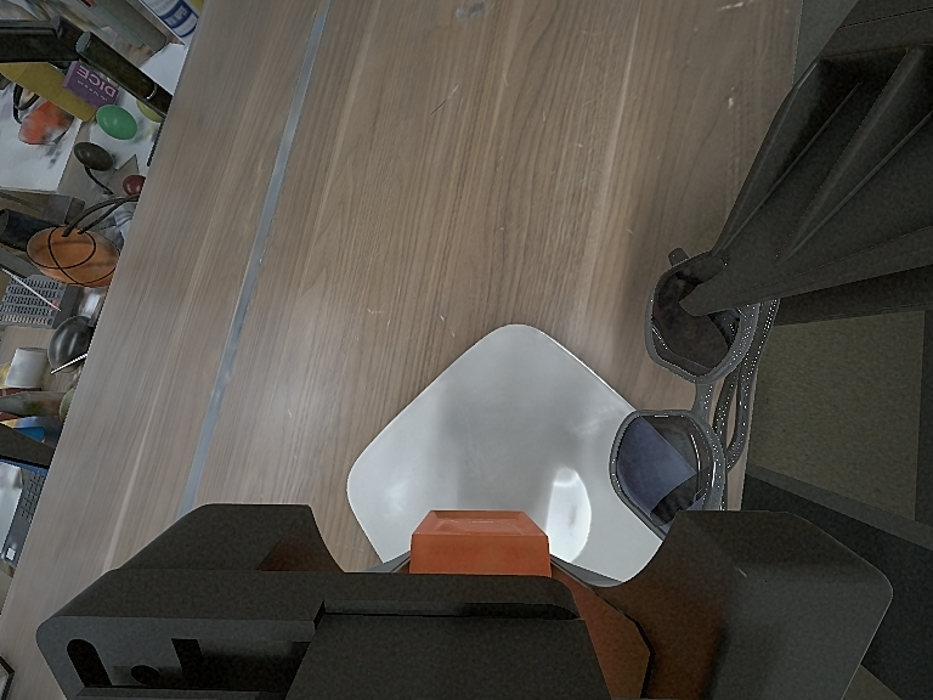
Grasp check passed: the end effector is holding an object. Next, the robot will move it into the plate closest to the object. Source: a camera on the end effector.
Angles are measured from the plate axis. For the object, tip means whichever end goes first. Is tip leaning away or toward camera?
away

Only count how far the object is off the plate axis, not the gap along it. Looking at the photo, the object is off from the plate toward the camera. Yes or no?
No

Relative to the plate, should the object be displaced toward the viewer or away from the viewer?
Toward the viewer

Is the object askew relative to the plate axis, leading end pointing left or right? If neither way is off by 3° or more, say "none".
left

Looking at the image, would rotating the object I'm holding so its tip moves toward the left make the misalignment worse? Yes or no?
Yes

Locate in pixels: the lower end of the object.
(477, 567)

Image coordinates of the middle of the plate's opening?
(511, 506)

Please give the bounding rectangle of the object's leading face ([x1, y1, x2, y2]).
[424, 509, 531, 634]

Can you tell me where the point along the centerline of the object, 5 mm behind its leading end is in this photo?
(477, 571)

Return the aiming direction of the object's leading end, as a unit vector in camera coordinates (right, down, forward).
[0.02, 0.37, 0.93]

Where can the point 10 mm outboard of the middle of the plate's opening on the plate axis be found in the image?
(510, 512)

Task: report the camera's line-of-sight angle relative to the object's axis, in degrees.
17

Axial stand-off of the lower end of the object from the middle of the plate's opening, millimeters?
46.8 mm

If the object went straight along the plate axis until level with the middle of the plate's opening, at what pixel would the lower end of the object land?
(492, 525)
